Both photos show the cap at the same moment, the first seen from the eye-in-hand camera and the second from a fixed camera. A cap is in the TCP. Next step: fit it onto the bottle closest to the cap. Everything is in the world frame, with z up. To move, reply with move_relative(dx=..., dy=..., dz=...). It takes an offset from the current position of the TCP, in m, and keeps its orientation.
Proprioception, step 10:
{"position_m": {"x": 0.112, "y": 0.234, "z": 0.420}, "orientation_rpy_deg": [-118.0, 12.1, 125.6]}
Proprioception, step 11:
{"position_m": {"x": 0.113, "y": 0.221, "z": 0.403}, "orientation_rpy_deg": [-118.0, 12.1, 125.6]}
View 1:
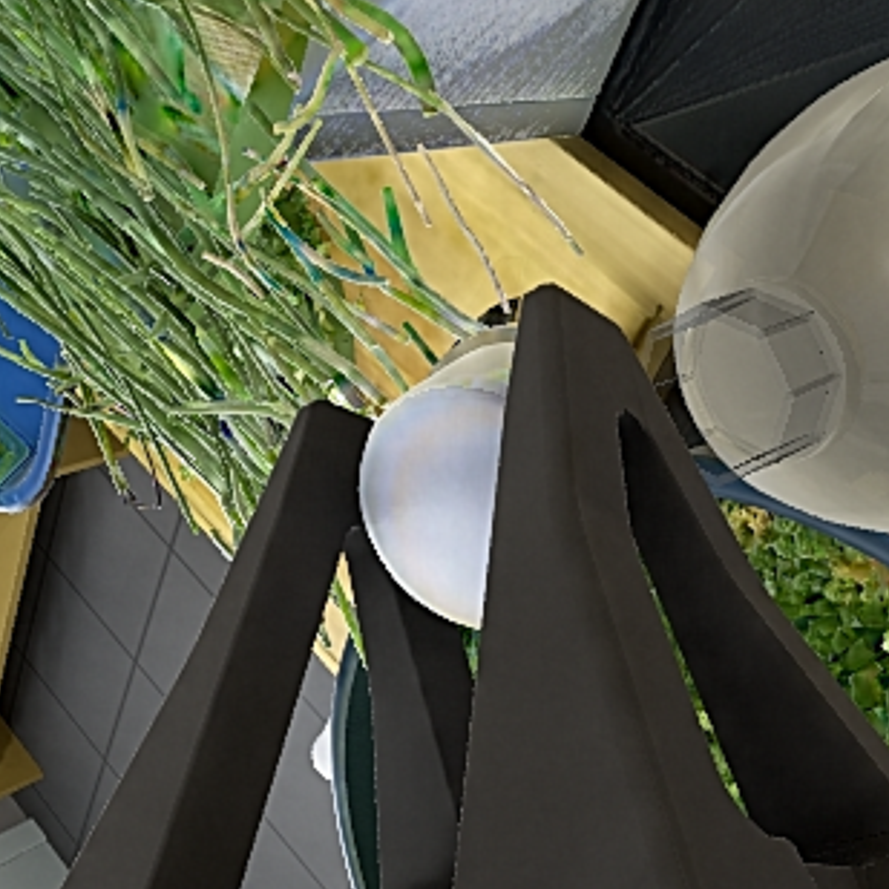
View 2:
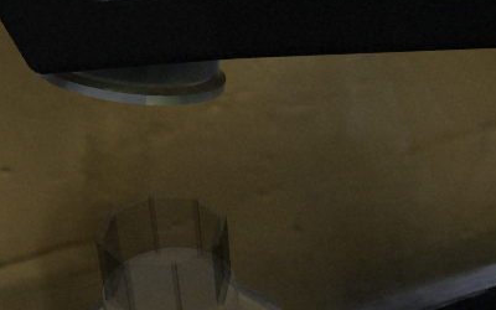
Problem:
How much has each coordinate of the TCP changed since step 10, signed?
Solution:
{"x": 0.001, "y": -0.013, "z": -0.017}
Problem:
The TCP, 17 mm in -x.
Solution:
move_relative(dx=-0.017, dy=0.000, dz=0.000)
